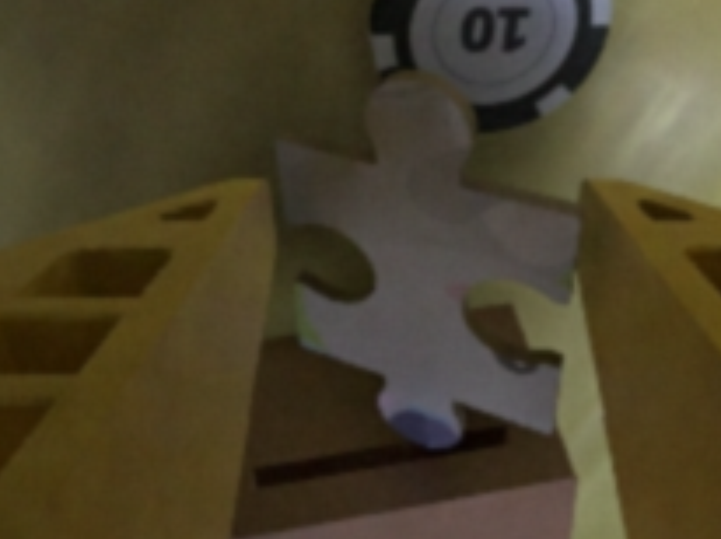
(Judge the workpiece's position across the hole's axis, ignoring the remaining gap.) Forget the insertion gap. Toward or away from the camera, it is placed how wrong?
Too far away from the camera

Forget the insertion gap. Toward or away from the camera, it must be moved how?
Toward the camera

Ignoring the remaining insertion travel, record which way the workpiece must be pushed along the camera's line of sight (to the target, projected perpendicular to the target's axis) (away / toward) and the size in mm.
Toward, 1.2 mm

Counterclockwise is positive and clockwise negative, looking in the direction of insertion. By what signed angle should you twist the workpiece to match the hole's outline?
+31°

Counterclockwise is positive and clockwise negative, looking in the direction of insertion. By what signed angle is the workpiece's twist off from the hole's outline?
-31°

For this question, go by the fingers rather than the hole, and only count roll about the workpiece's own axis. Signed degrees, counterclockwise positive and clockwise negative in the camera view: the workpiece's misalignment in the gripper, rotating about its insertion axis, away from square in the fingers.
-22°

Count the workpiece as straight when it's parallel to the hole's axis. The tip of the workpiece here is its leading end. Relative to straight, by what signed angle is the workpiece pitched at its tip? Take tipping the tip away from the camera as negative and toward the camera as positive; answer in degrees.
-3°

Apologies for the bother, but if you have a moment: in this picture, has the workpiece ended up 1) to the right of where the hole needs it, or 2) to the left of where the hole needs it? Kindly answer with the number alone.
1

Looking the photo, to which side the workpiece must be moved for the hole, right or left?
Left

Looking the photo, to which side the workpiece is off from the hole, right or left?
Right
